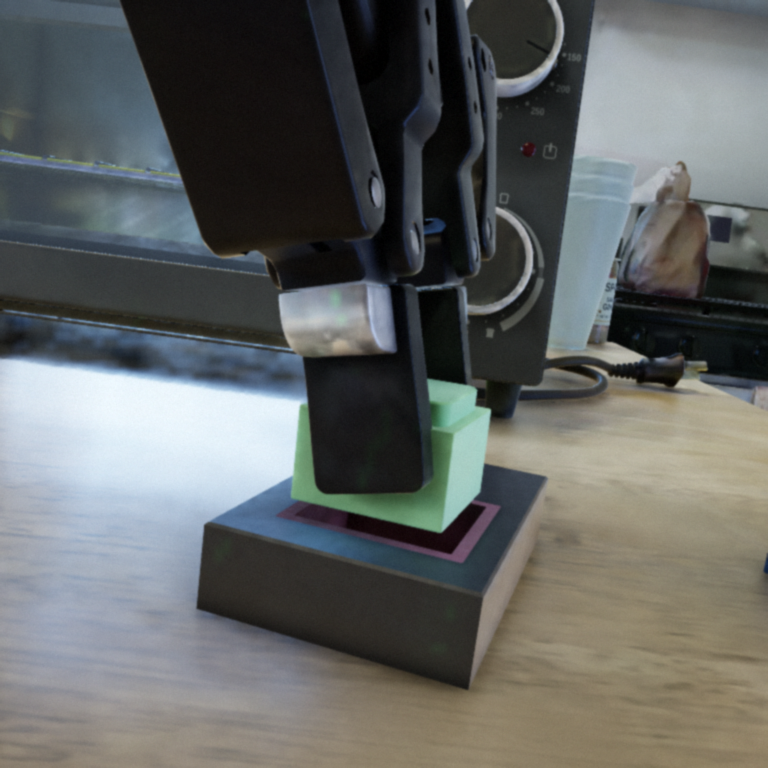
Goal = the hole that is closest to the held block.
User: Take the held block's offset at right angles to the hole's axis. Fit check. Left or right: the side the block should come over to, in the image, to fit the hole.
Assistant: Right
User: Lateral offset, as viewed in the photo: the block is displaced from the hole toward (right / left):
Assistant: Left
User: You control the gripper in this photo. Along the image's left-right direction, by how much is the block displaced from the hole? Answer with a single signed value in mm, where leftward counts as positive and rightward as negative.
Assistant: +1.6 mm
